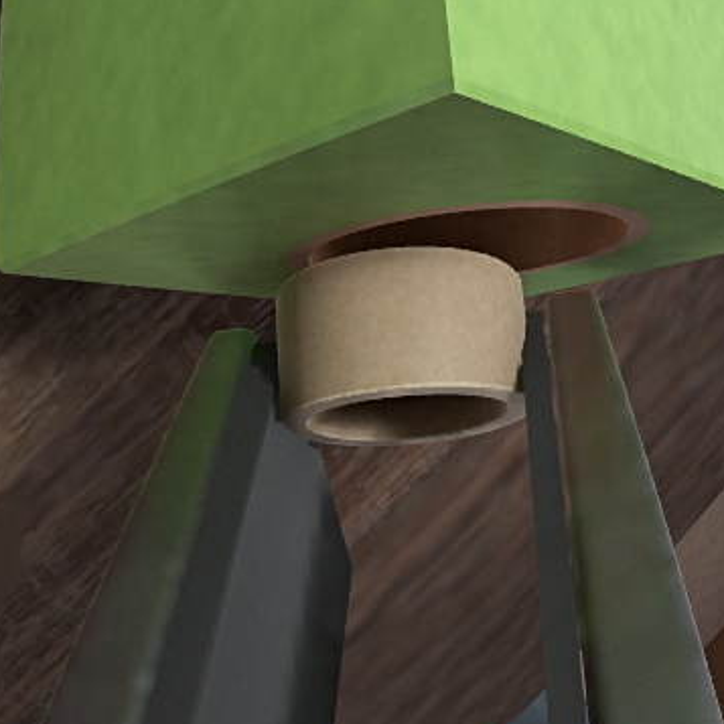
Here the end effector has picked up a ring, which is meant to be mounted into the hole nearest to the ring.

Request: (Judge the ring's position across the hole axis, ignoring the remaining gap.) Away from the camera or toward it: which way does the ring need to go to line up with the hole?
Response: toward
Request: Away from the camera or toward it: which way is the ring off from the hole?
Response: away
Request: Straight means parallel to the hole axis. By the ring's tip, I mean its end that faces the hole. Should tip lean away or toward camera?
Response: toward
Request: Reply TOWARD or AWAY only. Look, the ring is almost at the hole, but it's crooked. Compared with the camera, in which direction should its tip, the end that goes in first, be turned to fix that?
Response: TOWARD
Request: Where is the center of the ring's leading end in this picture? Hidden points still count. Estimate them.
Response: (398, 292)
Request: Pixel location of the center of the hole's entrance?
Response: (468, 249)
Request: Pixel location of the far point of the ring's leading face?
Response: (405, 328)
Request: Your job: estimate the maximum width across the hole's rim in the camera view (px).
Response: 321 px
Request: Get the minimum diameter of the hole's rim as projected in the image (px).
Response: 67 px
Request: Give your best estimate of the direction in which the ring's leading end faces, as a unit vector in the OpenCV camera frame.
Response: [-0.09, -0.93, 0.35]
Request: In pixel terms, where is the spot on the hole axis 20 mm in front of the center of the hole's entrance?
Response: (494, 498)
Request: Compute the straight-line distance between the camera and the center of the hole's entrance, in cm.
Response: 8.4 cm
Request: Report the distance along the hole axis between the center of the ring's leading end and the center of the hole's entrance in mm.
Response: 2 mm
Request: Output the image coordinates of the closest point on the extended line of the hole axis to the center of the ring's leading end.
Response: (471, 276)
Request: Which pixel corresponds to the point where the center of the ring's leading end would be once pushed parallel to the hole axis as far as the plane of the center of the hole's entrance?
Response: (396, 265)
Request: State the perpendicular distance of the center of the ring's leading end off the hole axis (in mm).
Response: 7 mm
